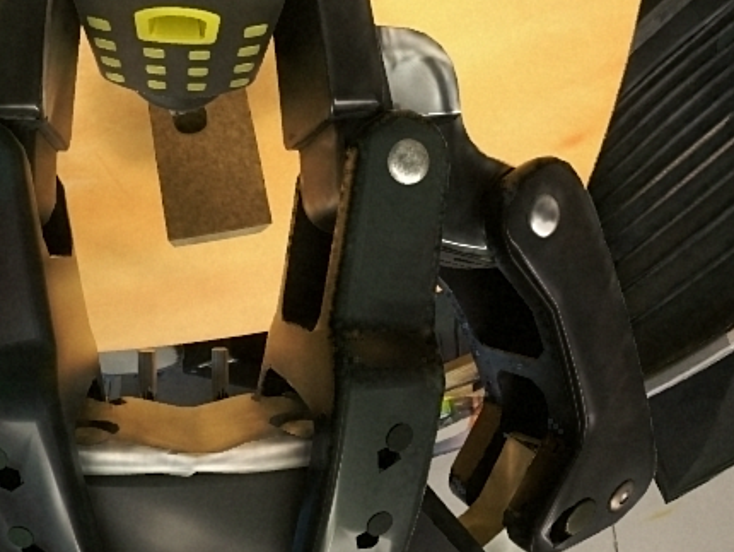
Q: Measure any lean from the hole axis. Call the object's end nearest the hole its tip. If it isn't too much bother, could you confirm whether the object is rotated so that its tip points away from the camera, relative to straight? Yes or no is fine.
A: Yes

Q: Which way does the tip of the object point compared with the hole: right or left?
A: Left

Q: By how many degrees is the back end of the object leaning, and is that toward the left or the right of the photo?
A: 3°, toward the right.

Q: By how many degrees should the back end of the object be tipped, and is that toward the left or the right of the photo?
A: 3°, toward the left.

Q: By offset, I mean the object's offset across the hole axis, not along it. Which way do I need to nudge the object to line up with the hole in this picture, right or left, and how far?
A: Right, 4 mm

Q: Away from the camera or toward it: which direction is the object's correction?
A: Away from the camera.
